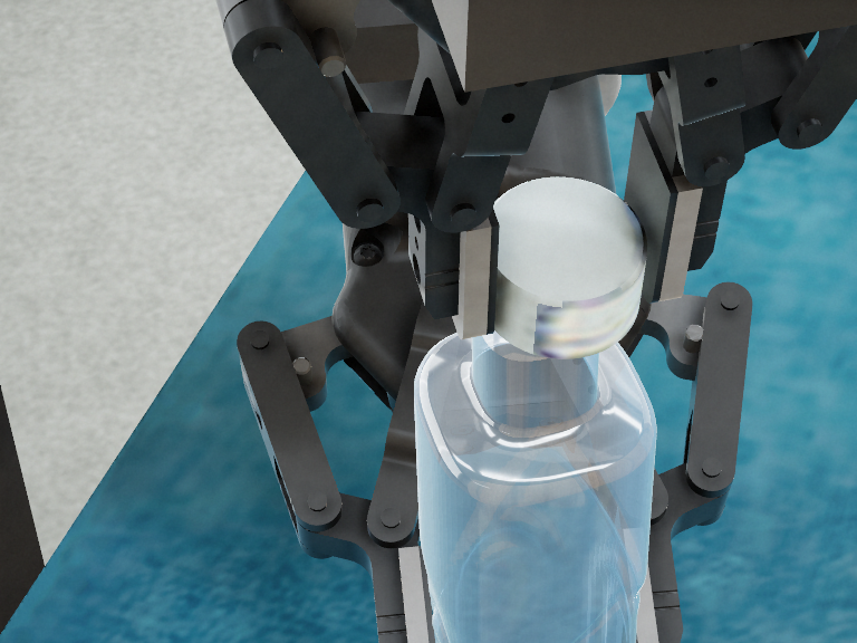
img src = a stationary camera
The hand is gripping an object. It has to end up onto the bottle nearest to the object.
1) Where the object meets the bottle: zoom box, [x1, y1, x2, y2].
[410, 100, 750, 440]
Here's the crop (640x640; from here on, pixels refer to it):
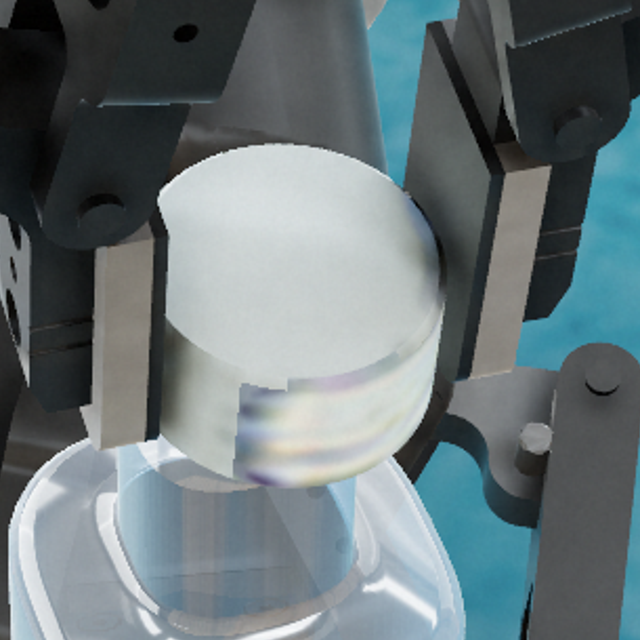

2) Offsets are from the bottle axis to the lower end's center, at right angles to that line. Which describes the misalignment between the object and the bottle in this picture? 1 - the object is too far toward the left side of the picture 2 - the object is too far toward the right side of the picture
2

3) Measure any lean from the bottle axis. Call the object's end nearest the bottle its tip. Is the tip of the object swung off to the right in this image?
No.

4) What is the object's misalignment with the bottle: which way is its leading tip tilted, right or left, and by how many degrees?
Left, 2.3 degrees

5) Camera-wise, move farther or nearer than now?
Nearer

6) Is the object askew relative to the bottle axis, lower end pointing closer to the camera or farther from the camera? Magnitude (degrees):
Farther, 6.5°

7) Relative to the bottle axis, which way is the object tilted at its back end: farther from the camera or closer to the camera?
Closer

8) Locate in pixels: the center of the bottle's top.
[237, 399]

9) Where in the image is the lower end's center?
[280, 363]

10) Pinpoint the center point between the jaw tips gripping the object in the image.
[281, 314]

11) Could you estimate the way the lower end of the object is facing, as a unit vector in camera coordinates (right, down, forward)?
[-0.01, 0.61, 0.79]

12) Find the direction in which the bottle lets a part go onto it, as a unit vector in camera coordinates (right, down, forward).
[0.03, 0.70, 0.72]

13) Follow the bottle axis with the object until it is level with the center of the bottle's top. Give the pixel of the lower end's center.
[280, 378]
